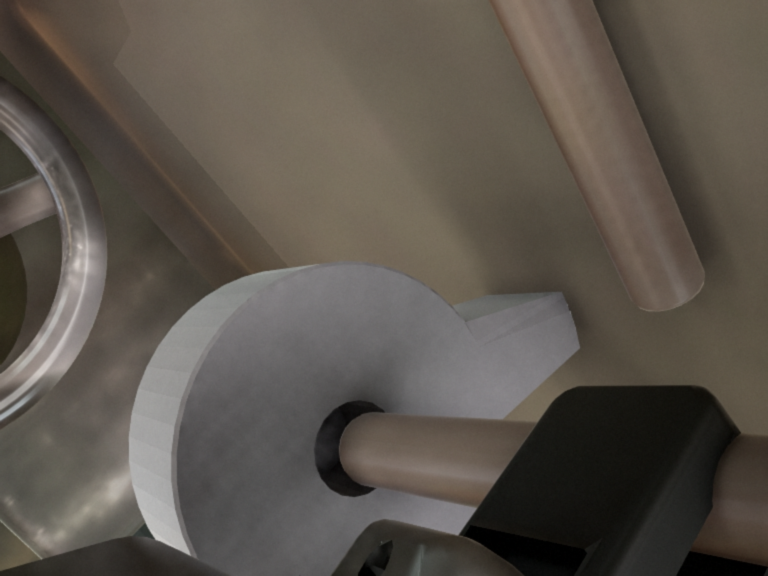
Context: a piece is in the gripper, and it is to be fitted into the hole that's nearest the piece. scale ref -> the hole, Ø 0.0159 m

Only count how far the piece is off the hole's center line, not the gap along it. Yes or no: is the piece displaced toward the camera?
No

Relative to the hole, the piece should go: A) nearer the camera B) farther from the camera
A

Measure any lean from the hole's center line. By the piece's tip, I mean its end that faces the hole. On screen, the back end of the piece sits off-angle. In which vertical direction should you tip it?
Down

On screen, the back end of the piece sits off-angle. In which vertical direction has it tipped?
Up
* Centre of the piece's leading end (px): [368, 448]
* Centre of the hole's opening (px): [357, 448]
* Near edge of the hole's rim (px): [315, 438]
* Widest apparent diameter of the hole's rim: 97 px
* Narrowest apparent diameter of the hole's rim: 81 px
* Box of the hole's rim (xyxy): [314, 400, 397, 496]
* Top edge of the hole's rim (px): [368, 401]
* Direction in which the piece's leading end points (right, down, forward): [-0.53, 0.10, 0.84]

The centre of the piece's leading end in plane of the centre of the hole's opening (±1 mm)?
Yes
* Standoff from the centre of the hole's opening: 0.3 mm
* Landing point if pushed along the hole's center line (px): [367, 448]
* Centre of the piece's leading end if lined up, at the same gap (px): [357, 448]
